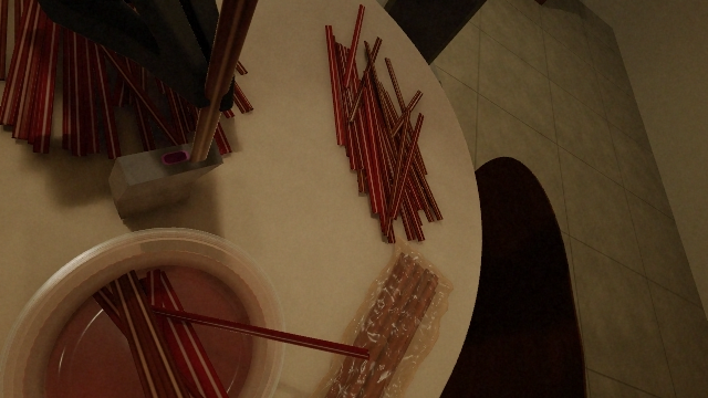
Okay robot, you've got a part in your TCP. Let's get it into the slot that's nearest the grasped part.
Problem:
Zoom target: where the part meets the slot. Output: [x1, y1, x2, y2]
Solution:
[130, 90, 250, 210]
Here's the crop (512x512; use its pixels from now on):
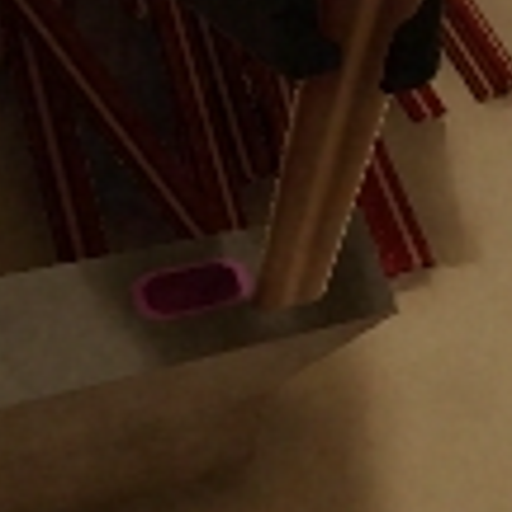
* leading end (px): [288, 298]
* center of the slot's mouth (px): [192, 288]
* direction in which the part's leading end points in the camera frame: [-0.47, 0.22, 0.85]
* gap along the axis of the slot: 4 mm
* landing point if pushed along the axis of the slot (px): [277, 306]
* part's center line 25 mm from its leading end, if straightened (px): [373, 233]
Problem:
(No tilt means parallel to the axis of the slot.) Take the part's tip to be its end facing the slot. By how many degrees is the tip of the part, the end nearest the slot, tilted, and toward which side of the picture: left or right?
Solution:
9.4° to the right
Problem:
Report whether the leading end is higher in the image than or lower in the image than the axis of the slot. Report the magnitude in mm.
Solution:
1 mm lower
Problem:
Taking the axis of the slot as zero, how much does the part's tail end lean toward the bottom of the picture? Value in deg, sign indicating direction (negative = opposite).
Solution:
-5.9
